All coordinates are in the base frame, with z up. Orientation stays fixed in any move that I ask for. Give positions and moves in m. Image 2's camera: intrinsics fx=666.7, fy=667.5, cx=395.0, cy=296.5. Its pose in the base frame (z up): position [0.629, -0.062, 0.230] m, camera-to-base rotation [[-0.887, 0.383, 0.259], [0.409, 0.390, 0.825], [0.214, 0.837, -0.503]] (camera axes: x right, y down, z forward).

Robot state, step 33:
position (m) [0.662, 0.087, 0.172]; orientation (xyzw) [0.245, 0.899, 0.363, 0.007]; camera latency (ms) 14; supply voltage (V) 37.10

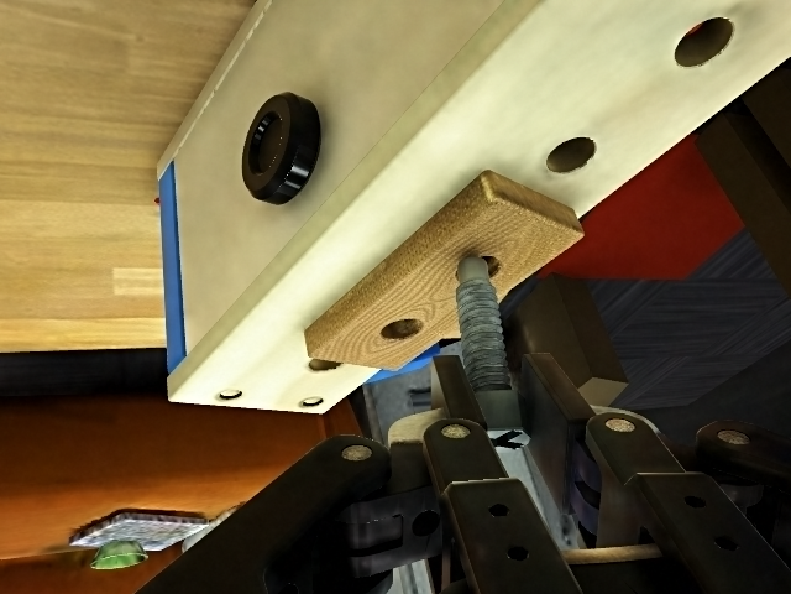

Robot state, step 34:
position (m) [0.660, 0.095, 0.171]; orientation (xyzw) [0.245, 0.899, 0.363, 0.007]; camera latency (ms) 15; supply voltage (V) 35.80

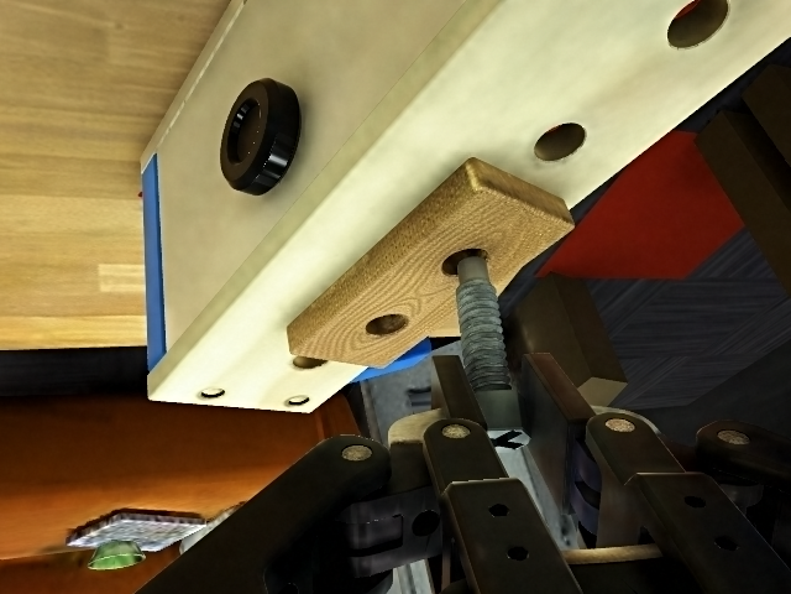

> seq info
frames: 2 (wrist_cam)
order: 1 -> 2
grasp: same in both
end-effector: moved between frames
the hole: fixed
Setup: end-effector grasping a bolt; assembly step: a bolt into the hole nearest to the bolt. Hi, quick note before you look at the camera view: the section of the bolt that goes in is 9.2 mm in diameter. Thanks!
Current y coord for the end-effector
0.095
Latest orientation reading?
[0.245, 0.899, 0.363, 0.007]
